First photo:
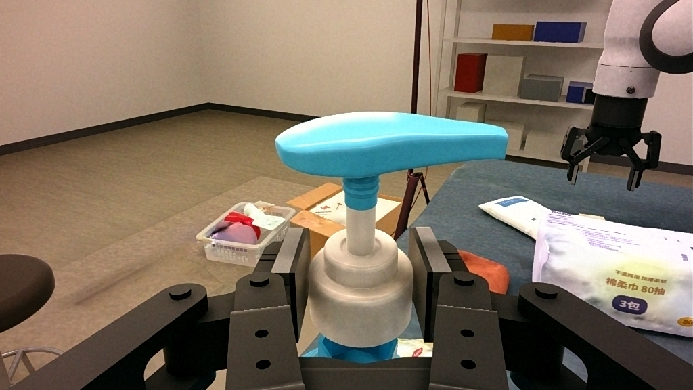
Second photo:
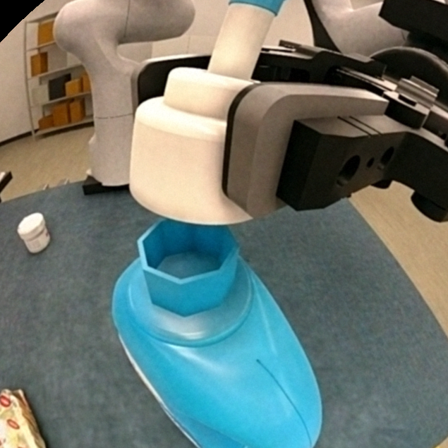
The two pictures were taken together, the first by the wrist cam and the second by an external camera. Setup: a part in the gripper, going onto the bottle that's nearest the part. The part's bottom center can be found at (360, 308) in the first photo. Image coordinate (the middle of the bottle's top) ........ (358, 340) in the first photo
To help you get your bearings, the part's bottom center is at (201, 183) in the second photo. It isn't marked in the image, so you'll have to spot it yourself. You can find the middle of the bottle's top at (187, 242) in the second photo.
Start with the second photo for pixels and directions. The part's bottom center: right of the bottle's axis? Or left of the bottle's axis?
right

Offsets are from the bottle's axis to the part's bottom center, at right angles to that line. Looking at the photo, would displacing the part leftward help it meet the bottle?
Yes

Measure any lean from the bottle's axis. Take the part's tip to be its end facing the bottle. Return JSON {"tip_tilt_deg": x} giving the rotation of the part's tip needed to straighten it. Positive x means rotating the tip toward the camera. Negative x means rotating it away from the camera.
{"tip_tilt_deg": -3}

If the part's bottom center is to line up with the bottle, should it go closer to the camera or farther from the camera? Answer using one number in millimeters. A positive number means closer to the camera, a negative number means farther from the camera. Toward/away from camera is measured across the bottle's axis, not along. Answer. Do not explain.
2.5

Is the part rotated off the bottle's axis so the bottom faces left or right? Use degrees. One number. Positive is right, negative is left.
-7
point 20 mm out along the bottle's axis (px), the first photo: (359, 295)
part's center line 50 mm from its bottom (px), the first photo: (361, 182)
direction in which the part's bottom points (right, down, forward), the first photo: [0.01, 0.87, 0.48]
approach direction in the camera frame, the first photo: [-0.02, 0.93, 0.37]
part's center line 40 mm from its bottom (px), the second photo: (247, 21)
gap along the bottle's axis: 17.8 mm
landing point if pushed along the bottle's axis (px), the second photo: (199, 236)
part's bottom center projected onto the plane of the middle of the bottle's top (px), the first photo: (359, 348)

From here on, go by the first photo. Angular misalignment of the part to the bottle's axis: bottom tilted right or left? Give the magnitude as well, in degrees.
right, 1°
